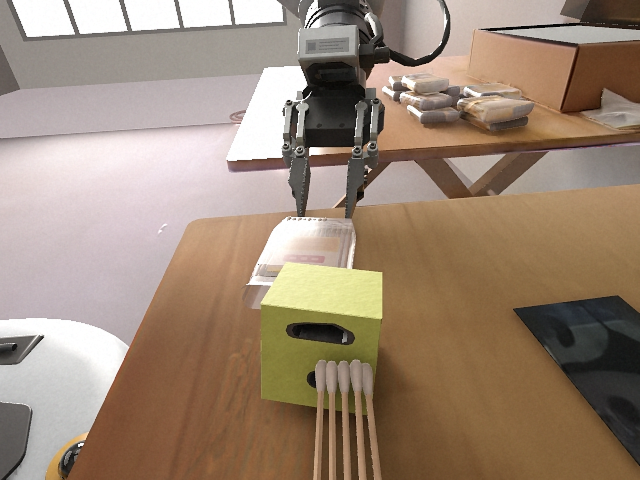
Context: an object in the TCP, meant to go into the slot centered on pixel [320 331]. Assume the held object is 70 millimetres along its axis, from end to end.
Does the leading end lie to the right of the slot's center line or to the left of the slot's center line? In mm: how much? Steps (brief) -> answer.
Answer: Leading end at [343, 360], slot at [320, 331]
Gap along the axis ≈ 3.0 mm
Pushed straight in, it lands at [344, 355]
Its miss has a component of 28.5 px to the right
Scale that way ≈ 2.71 px/mm
Offset = 28.5 / 2.71 = 10.5 mm
So: Right, 10.5 mm

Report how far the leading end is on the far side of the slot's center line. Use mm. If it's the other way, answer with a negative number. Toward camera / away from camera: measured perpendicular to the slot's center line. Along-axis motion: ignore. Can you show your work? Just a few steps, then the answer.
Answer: Leading end at [343, 360], slot at [320, 331]
Gap along the axis ≈ 3.0 mm
Pushed straight in, it lands at [344, 355]
Its miss has a component of 18.0 px further from the camera
Scale that way ≈ 2.27 px/mm
Offset = 18.0 / 2.27 = 7.9 mm
So: 7.9

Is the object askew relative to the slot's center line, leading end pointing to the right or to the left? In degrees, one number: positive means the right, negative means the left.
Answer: -9

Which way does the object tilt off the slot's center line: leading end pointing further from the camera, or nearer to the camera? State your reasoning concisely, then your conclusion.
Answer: Leading end at [343, 360]
30 mm back along its center line: [345, 440]
If it were straight, that would be at [333, 426]
The difference has a component of 12.7 px further from the camera
At about 2.59 px/mm, that's 12.7 / 2.59 = 4.9 mm
Its rear end leans asin(4.9 / 30) = 9° that way, so its leading end points nearer to the camera
So: Nearer
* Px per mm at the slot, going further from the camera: 2.3
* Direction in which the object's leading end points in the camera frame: [0.03, -0.50, 0.86]
